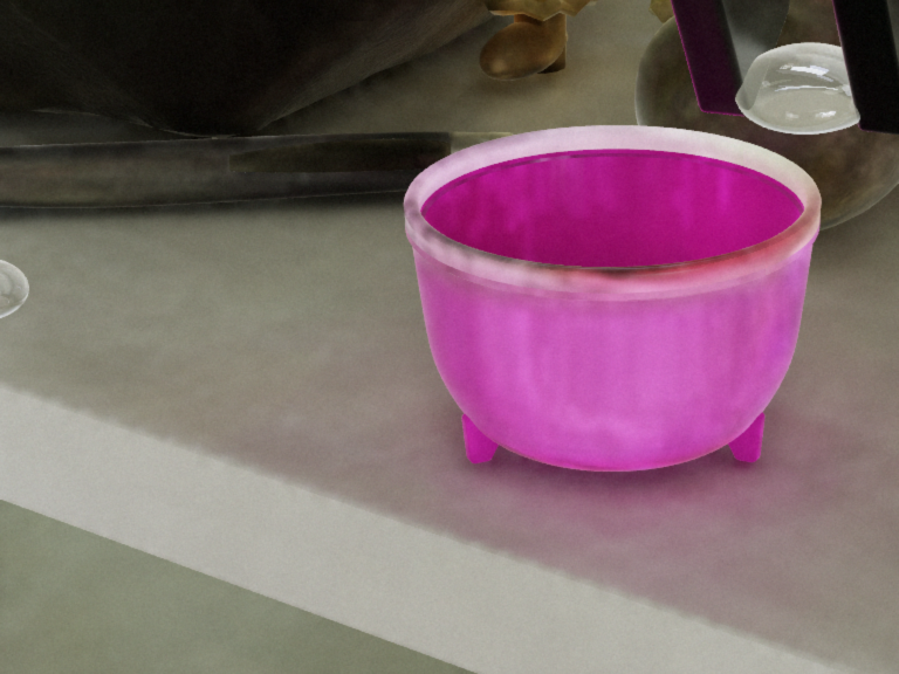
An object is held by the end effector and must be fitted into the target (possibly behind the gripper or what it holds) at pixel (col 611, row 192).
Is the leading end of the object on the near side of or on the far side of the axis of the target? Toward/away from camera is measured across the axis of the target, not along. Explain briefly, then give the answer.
Lower end at (808, 110), target at (611, 192)
Gap along the axis ≈ 14.8 mm
Pushed straight in, it lands at (805, 213)
Its miss has a component of 19.8 px to the near side
Scale that way ≈ 2.57 px/mm
Offset = 19.8 / 2.57 = 7.7 mm
So: Near side
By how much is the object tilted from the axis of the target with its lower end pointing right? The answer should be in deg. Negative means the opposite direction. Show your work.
Lower end at (808, 110)
10 mm back along its center line: (807, 42)
If it were straight, that would be at (809, 39)
The difference has a component of 2.7 px left
At about 7.55 px/mm, that's 2.7 / 7.55 = 0.4 mm
Its tail end leans asin(0.4 / 10) = 2° that way, so its lower end points right
So: 2
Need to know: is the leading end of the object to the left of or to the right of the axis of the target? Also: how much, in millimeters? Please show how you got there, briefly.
Lower end at (808, 110), target at (611, 192)
Gap along the axis ≈ 14.8 mm
Pushed straight in, it lands at (805, 213)
Its miss has a component of 194.4 px right
Scale that way ≈ 7.27 px/mm
Offset = 194.4 / 7.27 = 26.7 mm
So: Right, 26.7 mm
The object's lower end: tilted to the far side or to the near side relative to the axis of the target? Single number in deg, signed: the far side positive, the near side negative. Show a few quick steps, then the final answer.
Lower end at (808, 110)
10 mm back along its center line: (807, 42)
If it were straight, that would be at (809, 39)
The difference has a component of 2.7 px to the near side
At about 2.32 px/mm, that's 2.7 / 2.32 = 1.2 mm
Its tail end leans asin(1.2 / 10) = 7° that way, so its lower end points to the far side
So: 7
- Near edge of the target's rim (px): (605, 265)
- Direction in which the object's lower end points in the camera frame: [0.07, 0.87, 0.49]
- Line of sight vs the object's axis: 64°
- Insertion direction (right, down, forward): [0.03, 0.92, 0.39]
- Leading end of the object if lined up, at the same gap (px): (611, 91)
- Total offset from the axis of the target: 27.8 mm
